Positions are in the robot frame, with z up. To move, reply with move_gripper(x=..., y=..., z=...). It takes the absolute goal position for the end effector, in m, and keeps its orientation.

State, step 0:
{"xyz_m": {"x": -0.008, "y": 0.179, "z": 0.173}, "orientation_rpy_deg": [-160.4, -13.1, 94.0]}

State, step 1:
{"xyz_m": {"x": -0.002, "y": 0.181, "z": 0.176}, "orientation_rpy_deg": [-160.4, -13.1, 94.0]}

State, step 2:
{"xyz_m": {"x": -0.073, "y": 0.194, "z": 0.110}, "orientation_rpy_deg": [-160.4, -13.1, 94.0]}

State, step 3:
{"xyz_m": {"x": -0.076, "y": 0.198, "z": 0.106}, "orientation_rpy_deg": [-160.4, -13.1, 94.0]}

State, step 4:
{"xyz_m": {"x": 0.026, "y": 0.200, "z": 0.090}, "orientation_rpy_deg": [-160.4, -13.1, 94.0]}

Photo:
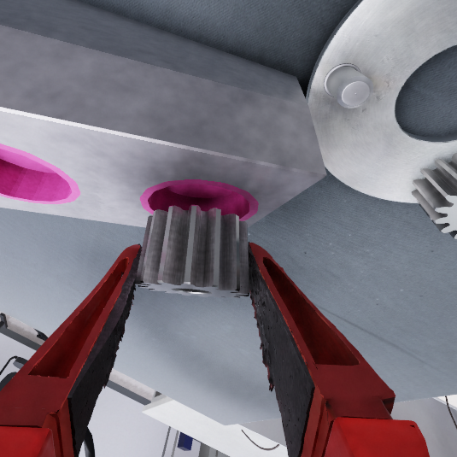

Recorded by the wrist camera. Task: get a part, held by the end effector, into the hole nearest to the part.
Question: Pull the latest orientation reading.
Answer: [-160.4, -13.1, 94.0]
